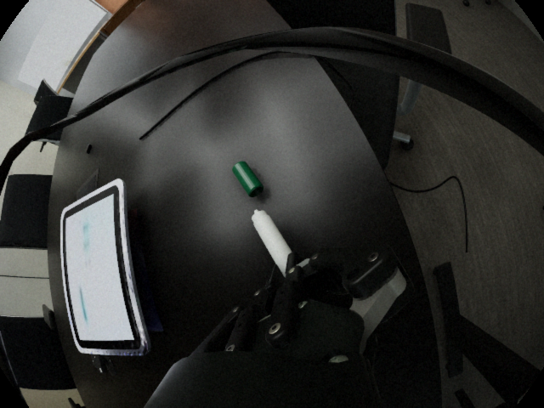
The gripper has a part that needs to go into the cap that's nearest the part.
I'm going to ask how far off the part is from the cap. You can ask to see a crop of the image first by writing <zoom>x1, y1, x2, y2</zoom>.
<zoom>200, 160, 300, 260</zoom>
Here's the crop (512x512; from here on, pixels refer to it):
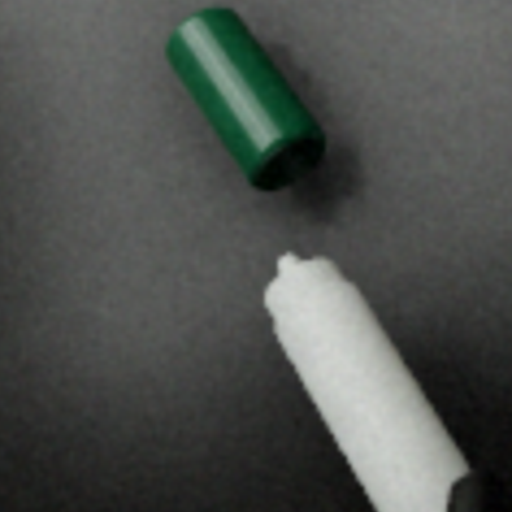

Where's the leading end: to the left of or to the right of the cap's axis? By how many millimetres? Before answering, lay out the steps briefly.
Leading end at (284, 256), cap at (291, 164)
Gap along the axis ≈ 22.7 mm
Pushed straight in, it lands at (224, 167)
Its miss has a component of 56.9 px left
Scale that way ≈ 4.97 px/mm
Offset = 56.9 / 4.97 = 11.4 mm
Answer: 11.4 mm left

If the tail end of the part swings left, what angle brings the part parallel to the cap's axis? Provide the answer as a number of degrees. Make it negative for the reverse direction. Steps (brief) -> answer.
Leading end at (284, 256)
50 mm back along its center line: (417, 479)
If it were straight, that would be at (435, 477)
The difference has a component of 15.0 px left
At about 5.86 px/mm, that's 15.0 / 5.86 = 2.6 mm
Its tail end leans asin(2.6 / 50) = 3° that way, so its leading end points right
Answer: -3

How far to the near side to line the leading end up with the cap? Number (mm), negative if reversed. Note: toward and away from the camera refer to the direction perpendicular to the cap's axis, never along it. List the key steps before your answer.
Leading end at (284, 256), cap at (291, 164)
Gap along the axis ≈ 22.7 mm
Pushed straight in, it lands at (224, 167)
Its miss has a component of 35.0 px to the near side
Scale that way ≈ 2.27 px/mm
Offset = 35.0 / 2.27 = 15.4 mm
Answer: -15.4

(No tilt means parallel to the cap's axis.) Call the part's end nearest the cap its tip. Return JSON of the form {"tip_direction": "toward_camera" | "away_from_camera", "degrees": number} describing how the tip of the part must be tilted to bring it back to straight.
{"tip_direction": "toward_camera", "degrees": 7}
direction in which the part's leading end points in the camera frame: [-0.48, -0.74, 0.48]
